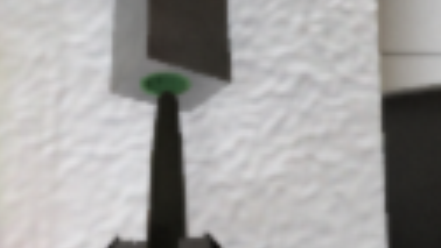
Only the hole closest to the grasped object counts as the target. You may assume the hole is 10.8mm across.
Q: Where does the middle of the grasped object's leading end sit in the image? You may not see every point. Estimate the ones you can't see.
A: (167, 94)
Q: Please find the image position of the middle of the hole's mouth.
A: (165, 84)
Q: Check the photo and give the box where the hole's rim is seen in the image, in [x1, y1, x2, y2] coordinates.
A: [144, 74, 186, 94]
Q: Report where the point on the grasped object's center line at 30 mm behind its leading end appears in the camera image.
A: (167, 213)
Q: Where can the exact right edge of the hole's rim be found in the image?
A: (186, 84)
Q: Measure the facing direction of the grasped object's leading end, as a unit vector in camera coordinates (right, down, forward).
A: [-0.04, -0.88, 0.47]
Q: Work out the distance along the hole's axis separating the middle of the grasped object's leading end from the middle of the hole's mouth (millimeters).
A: 4.3 mm
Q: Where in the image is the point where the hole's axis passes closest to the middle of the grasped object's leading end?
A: (165, 99)
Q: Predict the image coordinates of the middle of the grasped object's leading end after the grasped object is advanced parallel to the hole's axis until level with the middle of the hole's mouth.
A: (167, 79)
